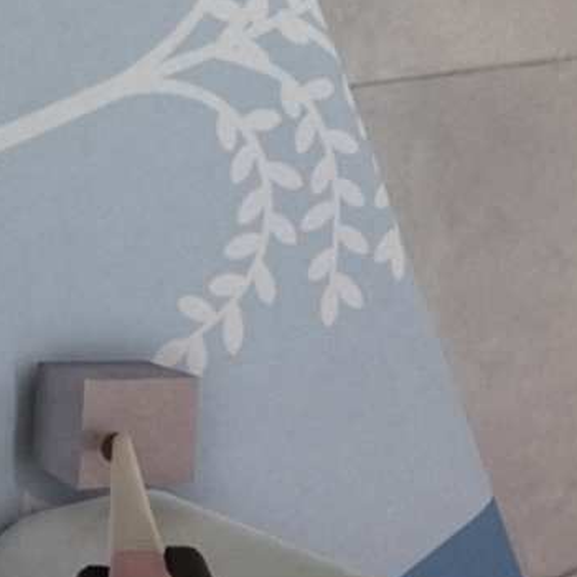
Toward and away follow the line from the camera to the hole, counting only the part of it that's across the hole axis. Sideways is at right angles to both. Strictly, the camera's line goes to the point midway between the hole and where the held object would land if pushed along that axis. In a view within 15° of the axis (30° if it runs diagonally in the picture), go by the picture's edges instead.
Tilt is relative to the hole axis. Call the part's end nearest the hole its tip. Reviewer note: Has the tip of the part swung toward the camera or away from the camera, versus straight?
The tip has swung 23.7° away from the camera.

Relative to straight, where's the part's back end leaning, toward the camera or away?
It's leaning toward the camera.

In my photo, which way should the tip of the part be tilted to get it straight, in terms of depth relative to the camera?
Toward the camera

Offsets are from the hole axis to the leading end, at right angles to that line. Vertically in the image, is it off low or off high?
High
